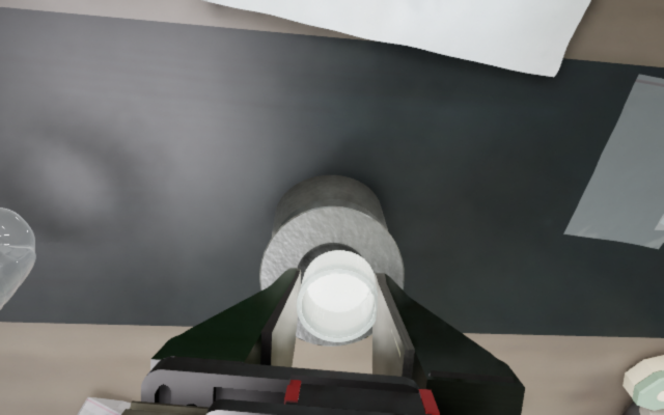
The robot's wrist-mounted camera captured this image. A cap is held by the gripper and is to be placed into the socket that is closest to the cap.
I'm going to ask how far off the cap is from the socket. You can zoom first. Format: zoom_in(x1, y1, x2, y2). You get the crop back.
zoom_in(250, 200, 400, 350)
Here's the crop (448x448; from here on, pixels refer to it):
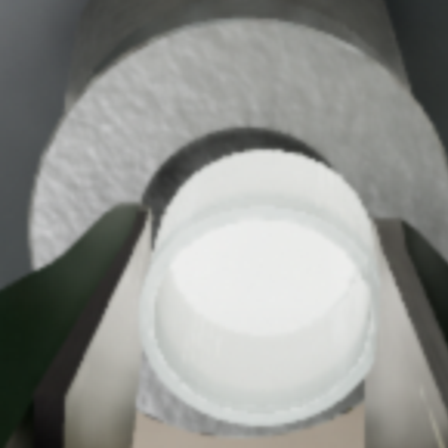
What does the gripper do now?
Tilt the cap's rear end 2.8° right and 8.1° to the near side, pivoting on its leading end. Move the cap 3.0 mm left and 0.6 mm to the near side. Then guide it straight in.
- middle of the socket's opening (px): (244, 234)
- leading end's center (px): (265, 244)
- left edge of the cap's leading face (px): (158, 248)
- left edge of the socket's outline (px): (133, 240)
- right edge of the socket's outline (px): (355, 228)
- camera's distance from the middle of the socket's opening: 18.0 cm
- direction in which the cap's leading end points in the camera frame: [0.03, -0.27, 0.96]
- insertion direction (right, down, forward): [-0.01, -0.13, 0.99]
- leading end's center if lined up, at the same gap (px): (244, 241)
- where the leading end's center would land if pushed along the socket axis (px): (264, 237)
